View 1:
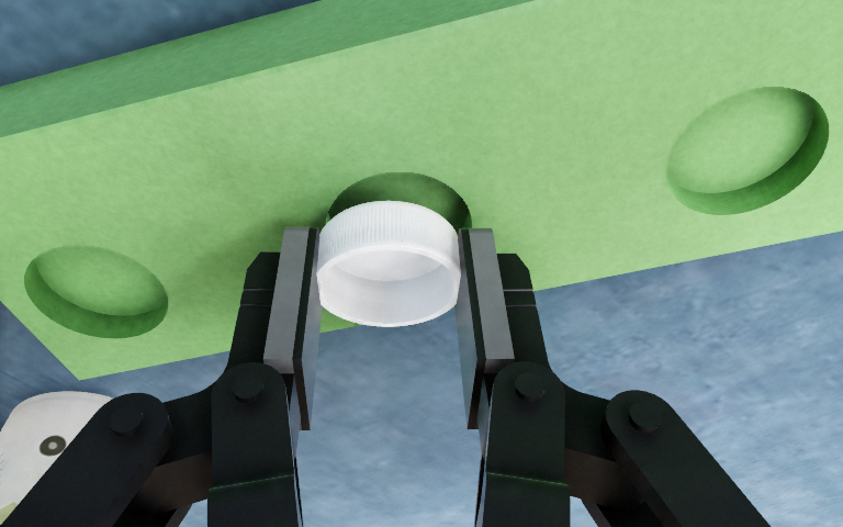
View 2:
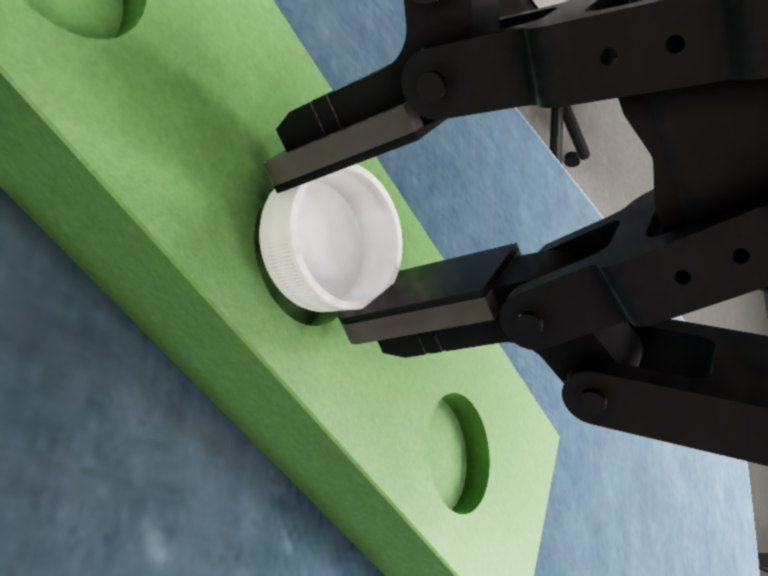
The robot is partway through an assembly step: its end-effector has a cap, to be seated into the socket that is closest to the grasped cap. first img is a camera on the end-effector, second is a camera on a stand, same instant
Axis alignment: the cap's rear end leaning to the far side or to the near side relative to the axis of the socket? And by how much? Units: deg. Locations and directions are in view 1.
far side, 11°

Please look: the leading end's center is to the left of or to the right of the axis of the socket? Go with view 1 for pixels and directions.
left

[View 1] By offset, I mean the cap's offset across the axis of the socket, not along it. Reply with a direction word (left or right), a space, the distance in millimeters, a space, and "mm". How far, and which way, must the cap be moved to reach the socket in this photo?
right 2.4 mm
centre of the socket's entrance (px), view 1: [399, 230]
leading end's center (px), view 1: [388, 240]
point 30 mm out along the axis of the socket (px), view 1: [400, 331]
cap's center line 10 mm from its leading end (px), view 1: [388, 277]
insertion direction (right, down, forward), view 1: [-0.03, -0.70, 0.71]
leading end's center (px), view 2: [311, 243]
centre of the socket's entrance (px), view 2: [307, 254]
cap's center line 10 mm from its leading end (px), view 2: [340, 236]
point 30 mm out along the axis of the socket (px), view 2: [414, 223]
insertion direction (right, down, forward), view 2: [-0.80, 0.19, 0.57]
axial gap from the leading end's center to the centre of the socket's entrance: 3.0 mm
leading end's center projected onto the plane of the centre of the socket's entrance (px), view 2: [301, 246]
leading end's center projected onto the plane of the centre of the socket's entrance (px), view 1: [388, 231]

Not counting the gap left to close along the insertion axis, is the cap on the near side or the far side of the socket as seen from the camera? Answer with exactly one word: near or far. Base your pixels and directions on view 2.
near

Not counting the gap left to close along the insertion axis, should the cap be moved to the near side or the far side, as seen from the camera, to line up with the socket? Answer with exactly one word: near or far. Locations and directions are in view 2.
far
